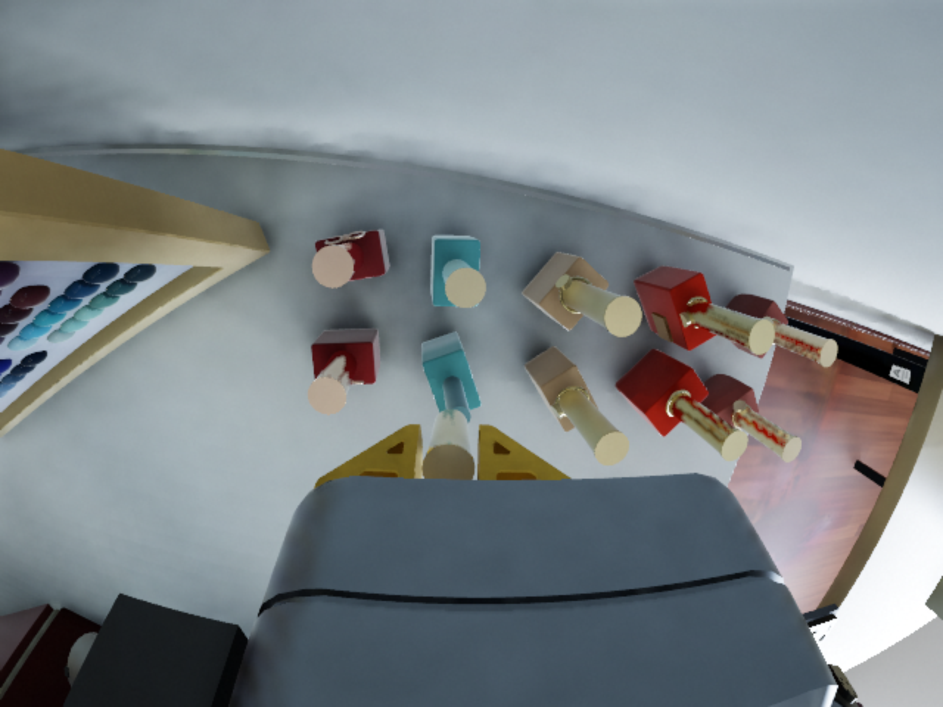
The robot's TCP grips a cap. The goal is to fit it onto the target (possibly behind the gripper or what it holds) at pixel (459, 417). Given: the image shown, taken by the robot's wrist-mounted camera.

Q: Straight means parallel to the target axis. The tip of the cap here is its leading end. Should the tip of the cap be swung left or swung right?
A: It should be swung left.
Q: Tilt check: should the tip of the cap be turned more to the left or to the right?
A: left
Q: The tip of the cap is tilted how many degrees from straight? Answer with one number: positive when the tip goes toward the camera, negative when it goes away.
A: -9.5°
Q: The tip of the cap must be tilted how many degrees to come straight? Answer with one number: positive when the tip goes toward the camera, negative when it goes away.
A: +9.5°
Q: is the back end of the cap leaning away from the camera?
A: no
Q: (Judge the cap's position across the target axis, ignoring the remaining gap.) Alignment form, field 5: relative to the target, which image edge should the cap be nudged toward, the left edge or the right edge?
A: Right edge
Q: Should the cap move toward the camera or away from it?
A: away
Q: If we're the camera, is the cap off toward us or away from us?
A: toward us
